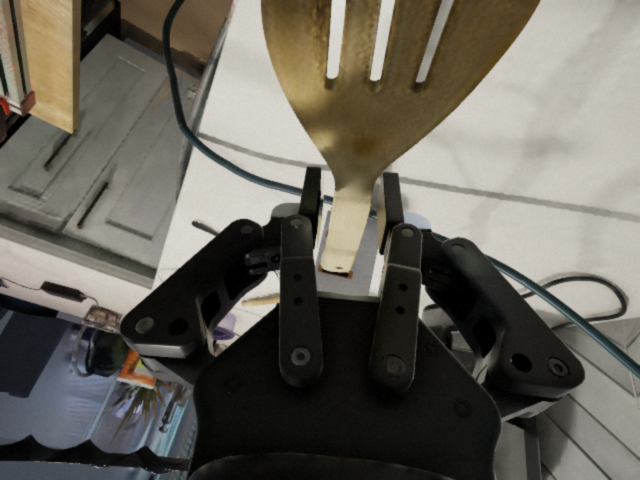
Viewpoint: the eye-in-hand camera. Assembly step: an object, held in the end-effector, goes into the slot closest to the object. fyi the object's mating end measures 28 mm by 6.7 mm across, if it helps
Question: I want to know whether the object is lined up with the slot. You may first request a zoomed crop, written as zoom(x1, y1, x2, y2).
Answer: zoom(280, 210, 380, 310)
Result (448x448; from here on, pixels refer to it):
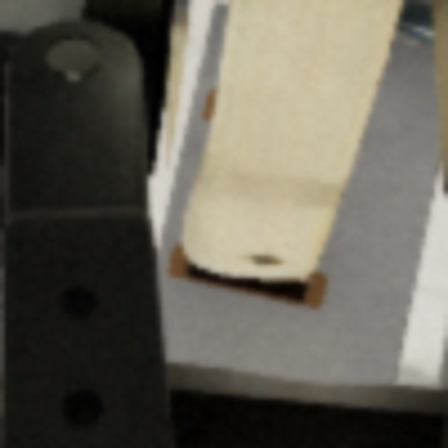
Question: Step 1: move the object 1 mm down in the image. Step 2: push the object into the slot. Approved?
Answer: Not yet. Tilt the object's back end 2° left and 9° down in the image, pivoting on its leading end. Roll it 7° clockwise, as seen from its back end. Then make that move, and guide it straight in.
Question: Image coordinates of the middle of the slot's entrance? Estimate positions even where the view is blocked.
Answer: [248, 272]
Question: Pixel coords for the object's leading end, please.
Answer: [249, 265]
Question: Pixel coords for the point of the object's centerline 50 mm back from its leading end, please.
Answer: [260, 201]
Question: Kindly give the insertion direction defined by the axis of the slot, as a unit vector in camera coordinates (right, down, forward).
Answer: [0.04, 0.16, 0.99]
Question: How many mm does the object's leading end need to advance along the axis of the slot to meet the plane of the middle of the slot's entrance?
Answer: Hard to tell from nearly end-on: about 0 to 36 mm. A side view would settle it.
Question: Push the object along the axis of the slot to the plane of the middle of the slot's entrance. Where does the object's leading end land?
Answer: [249, 269]
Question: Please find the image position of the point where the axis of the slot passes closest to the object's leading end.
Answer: [248, 268]
